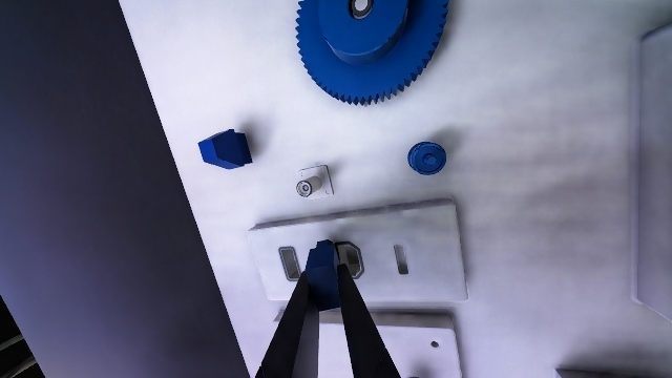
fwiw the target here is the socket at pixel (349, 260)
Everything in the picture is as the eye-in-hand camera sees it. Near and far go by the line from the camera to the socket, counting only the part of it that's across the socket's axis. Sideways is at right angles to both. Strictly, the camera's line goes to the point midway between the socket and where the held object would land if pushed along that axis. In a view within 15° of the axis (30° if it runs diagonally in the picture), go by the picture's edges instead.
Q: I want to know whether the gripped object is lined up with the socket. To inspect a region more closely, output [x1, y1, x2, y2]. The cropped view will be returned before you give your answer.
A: [280, 210, 400, 330]
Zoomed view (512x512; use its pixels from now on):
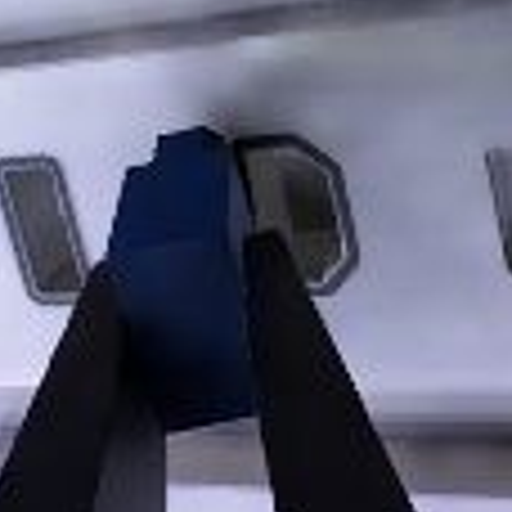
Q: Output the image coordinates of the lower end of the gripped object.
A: [205, 186]
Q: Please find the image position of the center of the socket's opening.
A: [296, 216]
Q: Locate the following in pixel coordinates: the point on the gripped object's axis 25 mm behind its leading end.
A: [194, 328]
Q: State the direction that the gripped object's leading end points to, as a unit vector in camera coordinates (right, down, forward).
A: [0.00, -0.24, 0.97]
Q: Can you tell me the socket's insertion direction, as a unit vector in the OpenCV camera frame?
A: [0.27, -0.21, 0.94]
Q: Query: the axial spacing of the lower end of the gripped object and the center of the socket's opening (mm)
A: 2.9 mm
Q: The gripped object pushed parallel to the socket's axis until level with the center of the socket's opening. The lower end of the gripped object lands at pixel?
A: [212, 174]
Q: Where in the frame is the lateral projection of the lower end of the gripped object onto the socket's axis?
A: [291, 229]
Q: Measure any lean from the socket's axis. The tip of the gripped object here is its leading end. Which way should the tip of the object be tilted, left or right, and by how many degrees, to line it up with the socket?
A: Right, 15 degrees
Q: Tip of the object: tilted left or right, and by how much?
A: Left by 15°
